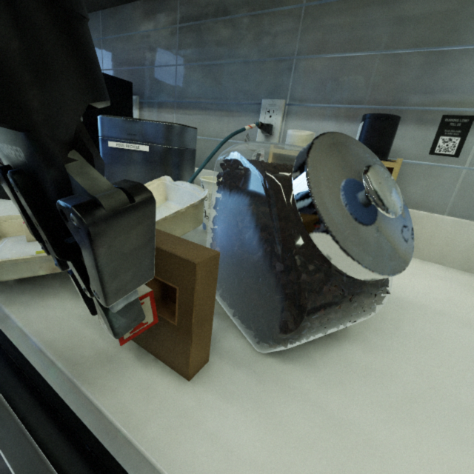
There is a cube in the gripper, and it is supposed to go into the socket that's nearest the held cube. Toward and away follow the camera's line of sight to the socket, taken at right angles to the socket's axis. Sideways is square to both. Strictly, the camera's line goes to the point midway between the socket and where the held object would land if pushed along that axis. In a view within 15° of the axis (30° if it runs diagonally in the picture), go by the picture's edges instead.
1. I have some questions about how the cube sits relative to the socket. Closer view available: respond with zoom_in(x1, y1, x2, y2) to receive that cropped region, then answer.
zoom_in(90, 230, 200, 340)
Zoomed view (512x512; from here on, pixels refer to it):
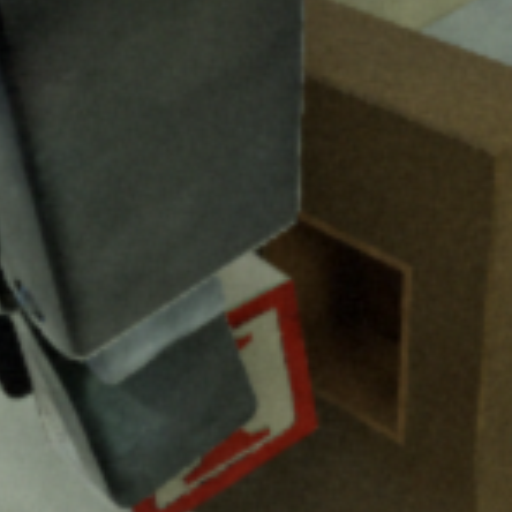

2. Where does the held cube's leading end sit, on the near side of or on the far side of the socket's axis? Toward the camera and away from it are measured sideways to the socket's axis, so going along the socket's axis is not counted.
far side

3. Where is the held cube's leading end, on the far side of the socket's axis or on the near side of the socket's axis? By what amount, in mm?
far side, 3.4 mm

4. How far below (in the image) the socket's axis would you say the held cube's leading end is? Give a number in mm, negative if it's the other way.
-6.4

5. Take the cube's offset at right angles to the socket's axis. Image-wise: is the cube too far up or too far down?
Too far up

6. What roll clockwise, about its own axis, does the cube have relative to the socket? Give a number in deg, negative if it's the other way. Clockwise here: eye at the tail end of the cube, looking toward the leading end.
-2

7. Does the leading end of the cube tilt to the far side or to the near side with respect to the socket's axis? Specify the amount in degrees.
near side, 11 degrees

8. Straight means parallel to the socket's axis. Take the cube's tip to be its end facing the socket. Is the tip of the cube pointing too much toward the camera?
Yes
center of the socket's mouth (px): [332, 317]
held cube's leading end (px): [254, 315]
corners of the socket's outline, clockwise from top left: [269, 204], [404, 272], [397, 434], [269, 357]
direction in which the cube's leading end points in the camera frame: [0.64, -0.32, 0.70]
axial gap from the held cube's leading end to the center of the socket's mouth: 10.4 mm
